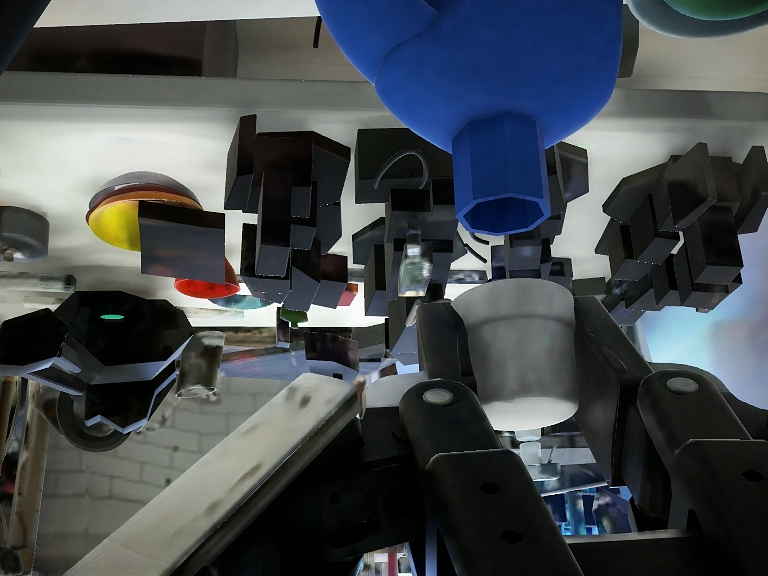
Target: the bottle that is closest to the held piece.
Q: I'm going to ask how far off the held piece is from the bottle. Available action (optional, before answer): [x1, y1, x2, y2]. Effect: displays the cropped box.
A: [310, 110, 700, 500]
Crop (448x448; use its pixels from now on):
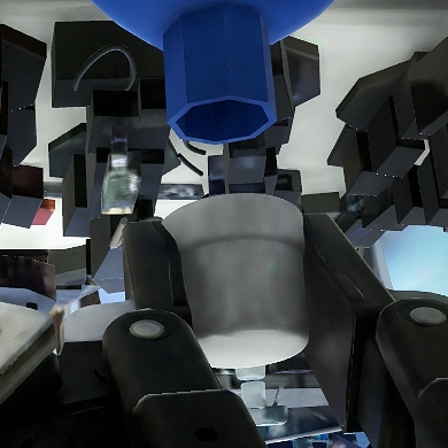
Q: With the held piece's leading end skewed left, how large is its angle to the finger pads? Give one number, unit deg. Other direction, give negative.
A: -1
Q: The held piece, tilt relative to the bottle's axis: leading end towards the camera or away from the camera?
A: Away
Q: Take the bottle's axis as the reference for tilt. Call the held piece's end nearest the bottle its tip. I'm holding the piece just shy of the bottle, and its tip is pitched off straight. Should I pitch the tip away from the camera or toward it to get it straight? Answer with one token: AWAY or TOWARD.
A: TOWARD
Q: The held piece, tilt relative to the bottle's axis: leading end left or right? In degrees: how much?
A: 2° left
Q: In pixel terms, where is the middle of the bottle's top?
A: (222, 121)
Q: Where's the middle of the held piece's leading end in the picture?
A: (229, 225)
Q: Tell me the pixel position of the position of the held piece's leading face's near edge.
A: (226, 193)
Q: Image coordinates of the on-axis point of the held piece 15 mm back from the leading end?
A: (239, 305)
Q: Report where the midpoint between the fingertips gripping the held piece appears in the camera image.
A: (226, 264)
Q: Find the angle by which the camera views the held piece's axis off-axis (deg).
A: 65
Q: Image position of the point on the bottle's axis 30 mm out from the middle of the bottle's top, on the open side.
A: (234, 276)
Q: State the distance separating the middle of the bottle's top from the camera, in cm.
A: 17.9 cm
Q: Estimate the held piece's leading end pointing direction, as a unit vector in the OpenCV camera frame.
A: [-0.04, -0.89, 0.46]
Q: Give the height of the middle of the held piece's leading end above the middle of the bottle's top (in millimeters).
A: 20.6
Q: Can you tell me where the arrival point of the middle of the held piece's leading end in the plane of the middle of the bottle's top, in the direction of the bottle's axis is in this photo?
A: (221, 121)
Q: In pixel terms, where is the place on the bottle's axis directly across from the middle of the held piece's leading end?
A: (230, 225)
